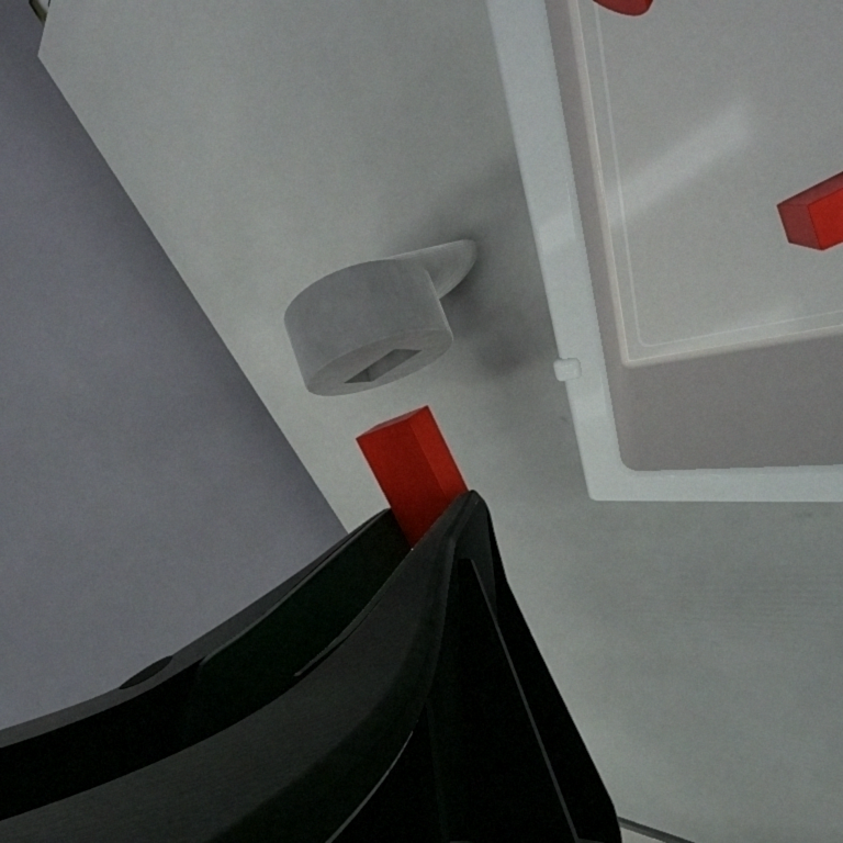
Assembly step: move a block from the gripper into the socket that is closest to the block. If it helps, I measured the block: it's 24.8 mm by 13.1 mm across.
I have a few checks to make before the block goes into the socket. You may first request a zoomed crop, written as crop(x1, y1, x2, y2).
crop(190, 310, 490, 610)
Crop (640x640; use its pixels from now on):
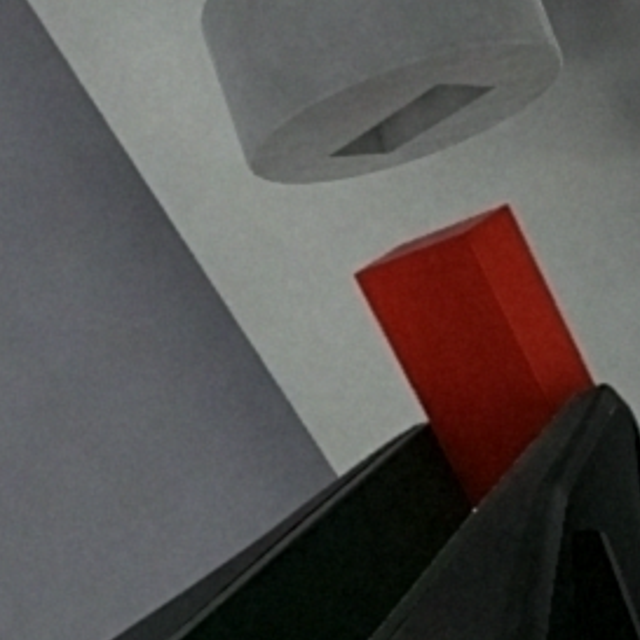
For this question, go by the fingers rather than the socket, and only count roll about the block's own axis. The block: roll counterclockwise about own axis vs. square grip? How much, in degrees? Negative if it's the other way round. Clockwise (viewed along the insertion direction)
+10
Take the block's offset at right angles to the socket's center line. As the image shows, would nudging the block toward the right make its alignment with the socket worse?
No
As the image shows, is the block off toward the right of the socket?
No
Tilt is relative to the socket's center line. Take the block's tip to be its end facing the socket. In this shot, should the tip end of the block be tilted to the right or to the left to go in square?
It should be tilted to the right.
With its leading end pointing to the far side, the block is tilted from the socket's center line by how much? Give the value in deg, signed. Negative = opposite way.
-14
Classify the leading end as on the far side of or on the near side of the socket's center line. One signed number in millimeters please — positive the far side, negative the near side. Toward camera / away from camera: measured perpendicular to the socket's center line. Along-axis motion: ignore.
+0.3
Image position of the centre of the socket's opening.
[410, 122]
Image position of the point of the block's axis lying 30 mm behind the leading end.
[510, 403]
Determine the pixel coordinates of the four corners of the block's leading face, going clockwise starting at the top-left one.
[351, 274], [399, 244], [509, 201], [464, 232]
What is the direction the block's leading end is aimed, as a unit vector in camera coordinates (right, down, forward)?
[-0.43, -0.89, -0.14]
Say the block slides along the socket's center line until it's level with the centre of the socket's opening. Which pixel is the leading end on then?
[389, 130]
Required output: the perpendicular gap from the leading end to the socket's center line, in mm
3.7 mm
